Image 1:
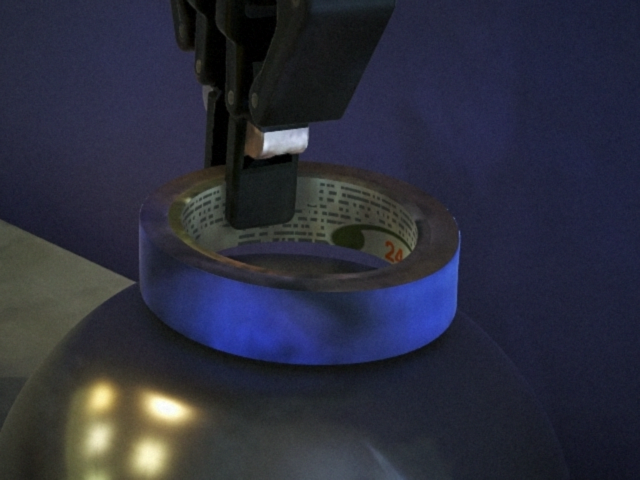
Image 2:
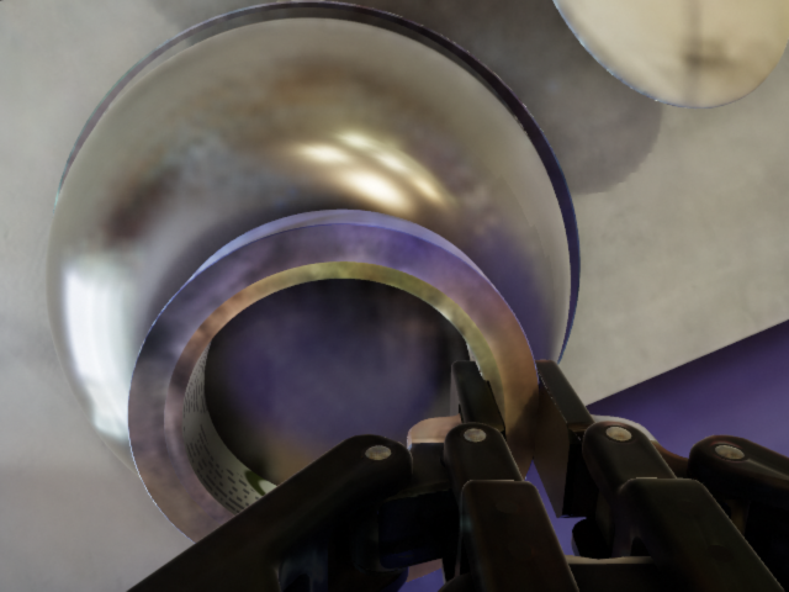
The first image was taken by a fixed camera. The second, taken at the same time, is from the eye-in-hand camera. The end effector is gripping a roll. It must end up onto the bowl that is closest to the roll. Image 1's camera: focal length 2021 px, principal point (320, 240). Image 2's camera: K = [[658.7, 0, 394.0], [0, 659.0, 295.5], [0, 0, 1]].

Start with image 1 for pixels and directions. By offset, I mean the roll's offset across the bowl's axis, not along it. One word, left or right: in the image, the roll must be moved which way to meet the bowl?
left
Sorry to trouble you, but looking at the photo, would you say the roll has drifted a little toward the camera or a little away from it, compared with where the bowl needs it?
away
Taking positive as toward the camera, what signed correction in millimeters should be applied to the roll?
+13 mm
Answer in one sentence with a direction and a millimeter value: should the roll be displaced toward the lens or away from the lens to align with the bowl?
It should be displaced 13 mm toward the lens.
